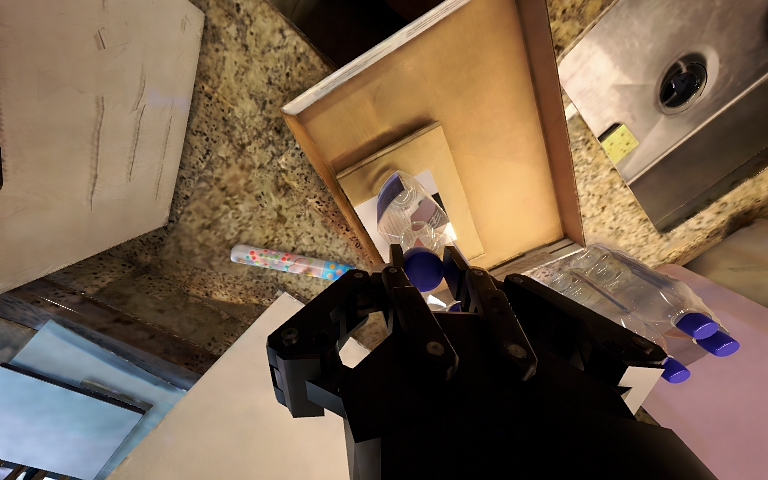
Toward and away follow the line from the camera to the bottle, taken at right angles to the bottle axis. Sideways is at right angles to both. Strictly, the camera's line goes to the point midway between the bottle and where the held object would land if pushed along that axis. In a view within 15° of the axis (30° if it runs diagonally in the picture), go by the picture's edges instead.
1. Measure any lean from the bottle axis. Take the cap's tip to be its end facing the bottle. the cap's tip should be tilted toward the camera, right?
yes
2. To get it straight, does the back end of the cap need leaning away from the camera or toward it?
Away from the camera
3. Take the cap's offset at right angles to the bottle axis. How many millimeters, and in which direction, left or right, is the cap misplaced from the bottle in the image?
6.6 mm, left
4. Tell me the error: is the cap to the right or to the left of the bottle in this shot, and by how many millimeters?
To the left, 6.6 millimeters
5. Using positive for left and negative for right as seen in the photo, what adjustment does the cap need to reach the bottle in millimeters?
-6.6 mm
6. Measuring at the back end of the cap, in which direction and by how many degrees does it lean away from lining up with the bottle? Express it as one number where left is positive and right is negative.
-5°
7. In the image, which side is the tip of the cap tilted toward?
Left
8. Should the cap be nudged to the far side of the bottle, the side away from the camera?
No
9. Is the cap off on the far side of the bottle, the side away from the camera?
Yes
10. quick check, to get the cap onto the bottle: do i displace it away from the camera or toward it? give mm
toward the camera, 3.2 mm
